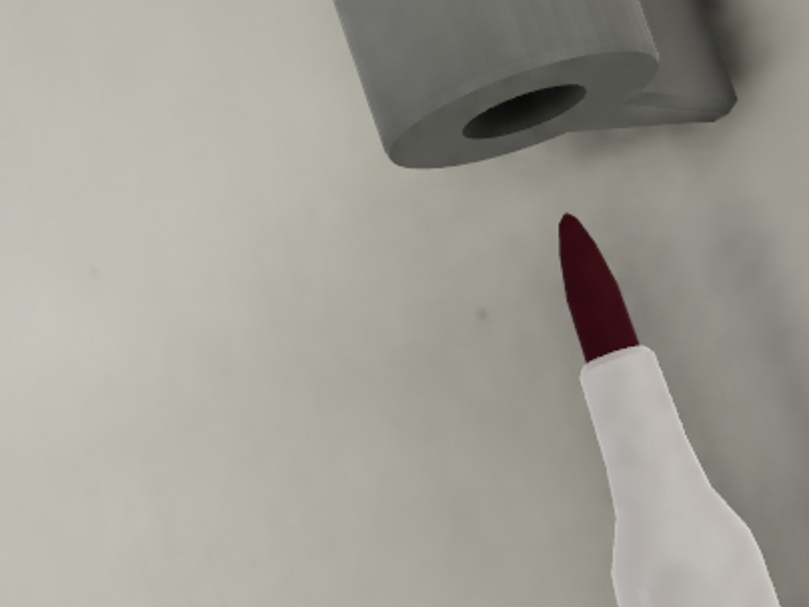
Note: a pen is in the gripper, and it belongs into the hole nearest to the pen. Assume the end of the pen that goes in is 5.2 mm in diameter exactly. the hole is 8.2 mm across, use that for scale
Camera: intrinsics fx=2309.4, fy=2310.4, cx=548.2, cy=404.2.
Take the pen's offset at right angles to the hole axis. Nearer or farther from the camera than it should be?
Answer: nearer

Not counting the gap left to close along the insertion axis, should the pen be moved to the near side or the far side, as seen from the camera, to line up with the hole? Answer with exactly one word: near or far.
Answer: far
